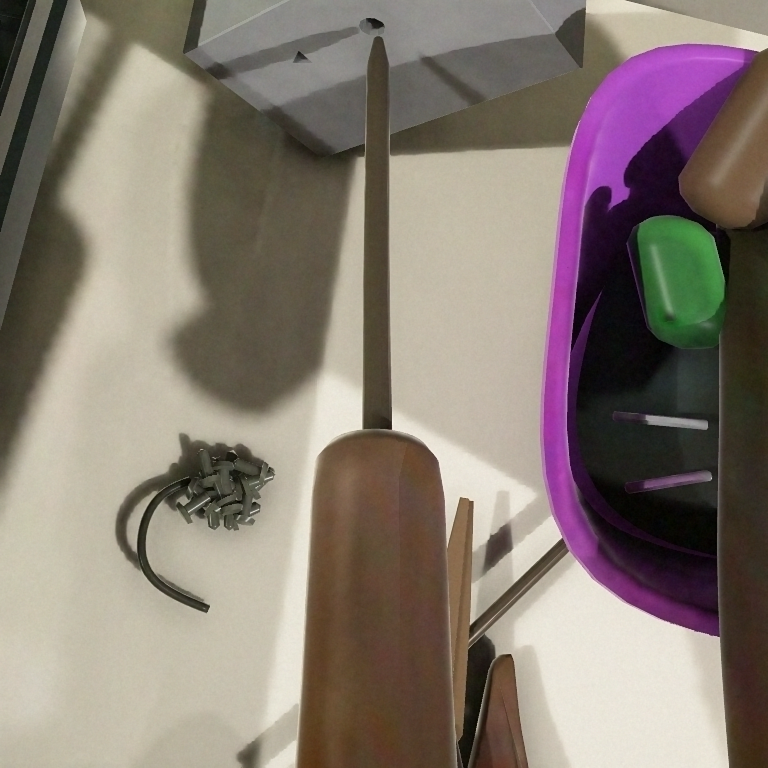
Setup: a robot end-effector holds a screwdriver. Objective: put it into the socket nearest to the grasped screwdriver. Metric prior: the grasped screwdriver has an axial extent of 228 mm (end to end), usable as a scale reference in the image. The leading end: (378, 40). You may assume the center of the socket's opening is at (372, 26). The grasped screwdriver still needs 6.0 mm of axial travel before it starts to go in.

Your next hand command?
Tilt the screwdriver's rear end 5 deg to the left and 11 deg further from the camera, pivoting on its leading end. Move the screwdriver 1.9 mm to the left and 3.1 mm further from the camera. Then guide it straight in.
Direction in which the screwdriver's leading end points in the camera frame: [0.00, -0.88, 0.48]
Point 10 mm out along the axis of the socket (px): (367, 61)
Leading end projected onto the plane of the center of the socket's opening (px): (381, 19)
